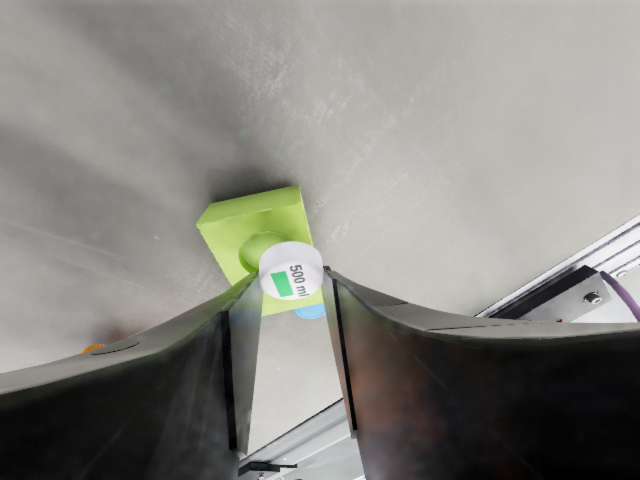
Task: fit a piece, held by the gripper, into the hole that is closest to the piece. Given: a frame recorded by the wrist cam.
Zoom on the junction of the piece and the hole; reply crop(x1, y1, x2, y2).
crop(190, 150, 380, 340)
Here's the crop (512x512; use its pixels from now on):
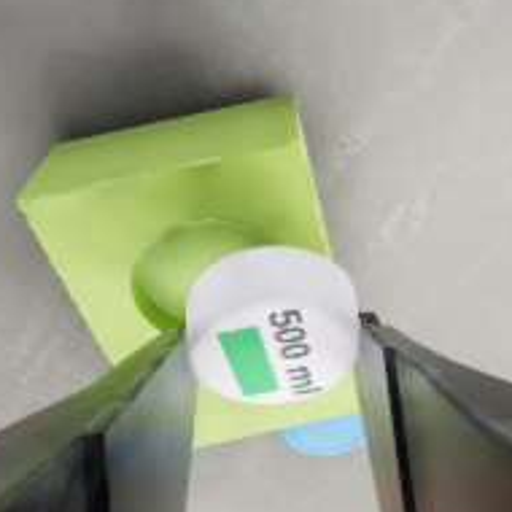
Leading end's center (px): (273, 307)
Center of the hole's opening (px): (214, 287)
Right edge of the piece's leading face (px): (354, 307)
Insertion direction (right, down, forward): [-0.13, -0.55, 0.83]
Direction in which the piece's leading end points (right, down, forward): [-0.13, -0.66, 0.74]
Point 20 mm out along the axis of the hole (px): (208, 351)
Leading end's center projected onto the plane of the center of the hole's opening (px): (271, 262)
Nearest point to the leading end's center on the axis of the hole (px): (210, 335)

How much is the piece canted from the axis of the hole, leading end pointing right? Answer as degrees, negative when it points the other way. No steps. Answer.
-1.2

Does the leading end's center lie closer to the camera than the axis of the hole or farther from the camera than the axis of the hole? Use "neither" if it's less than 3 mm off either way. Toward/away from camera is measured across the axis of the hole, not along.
Closer

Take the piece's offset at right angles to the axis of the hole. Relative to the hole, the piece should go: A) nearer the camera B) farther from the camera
B

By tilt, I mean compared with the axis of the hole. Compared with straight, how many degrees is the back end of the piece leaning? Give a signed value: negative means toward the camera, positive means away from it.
+8.2°

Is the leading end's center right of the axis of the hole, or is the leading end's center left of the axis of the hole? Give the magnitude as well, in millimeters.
Right, 12.1 mm

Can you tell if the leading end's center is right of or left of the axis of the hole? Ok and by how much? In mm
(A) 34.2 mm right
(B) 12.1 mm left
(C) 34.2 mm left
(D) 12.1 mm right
D
